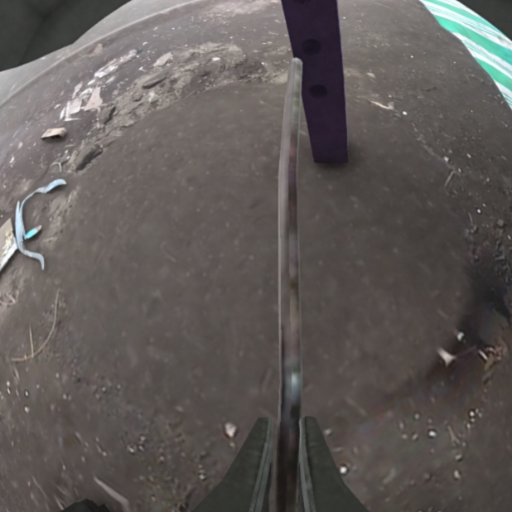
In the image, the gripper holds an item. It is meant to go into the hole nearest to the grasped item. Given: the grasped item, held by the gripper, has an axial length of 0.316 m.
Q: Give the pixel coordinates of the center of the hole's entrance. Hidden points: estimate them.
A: (311, 47)
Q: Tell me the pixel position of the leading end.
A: (295, 61)
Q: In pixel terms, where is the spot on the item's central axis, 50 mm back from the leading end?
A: (292, 123)
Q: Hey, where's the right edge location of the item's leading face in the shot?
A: (302, 61)
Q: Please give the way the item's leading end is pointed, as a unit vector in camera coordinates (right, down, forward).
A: [0.02, -0.98, 0.22]
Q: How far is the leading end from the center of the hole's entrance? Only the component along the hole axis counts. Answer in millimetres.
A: 23.9 mm
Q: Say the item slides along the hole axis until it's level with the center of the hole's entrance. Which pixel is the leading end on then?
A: (299, 43)
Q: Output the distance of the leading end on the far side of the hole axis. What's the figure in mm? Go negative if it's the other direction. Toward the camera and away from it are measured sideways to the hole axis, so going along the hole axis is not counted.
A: -1.4
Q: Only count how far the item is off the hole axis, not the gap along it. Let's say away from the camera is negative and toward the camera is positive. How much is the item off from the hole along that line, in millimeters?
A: +1.4 mm
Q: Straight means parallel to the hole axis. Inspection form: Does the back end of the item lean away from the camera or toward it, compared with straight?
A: The back end leans 5° away from the camera.
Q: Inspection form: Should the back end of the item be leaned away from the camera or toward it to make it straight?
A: The back end should be leaned 5° toward the camera.
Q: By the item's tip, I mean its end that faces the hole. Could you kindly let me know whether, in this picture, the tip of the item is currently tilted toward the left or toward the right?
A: The tip is tilted toward the left.
